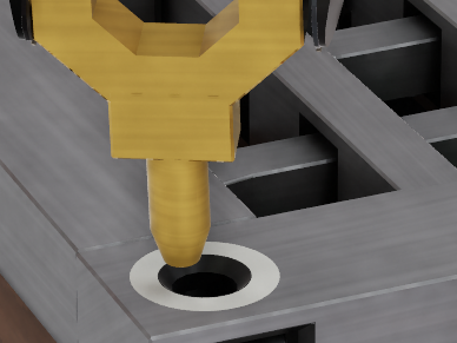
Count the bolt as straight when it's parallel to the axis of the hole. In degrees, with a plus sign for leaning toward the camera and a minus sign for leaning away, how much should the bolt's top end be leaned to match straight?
-8°

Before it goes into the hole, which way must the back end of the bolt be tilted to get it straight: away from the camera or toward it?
The back end must be tilted 8° away from the camera.

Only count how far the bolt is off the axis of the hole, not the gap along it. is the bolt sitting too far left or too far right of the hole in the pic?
too far left

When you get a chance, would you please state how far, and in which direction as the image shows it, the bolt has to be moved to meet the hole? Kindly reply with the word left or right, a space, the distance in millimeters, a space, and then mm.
right 2 mm

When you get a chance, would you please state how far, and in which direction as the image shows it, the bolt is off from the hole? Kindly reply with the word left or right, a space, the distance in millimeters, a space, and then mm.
left 2 mm

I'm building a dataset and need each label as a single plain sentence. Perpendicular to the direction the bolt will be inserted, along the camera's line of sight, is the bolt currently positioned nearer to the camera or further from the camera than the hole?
It is positioned nearer to the camera.

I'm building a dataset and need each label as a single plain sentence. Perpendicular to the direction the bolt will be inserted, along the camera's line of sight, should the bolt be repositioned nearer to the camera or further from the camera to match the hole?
It should be repositioned further from the camera.

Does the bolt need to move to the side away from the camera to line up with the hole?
Yes

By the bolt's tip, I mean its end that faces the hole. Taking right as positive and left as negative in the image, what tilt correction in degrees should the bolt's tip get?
-2°

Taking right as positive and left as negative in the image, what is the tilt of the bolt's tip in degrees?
2°

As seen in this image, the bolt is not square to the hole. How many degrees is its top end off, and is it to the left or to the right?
2 degrees, to the left
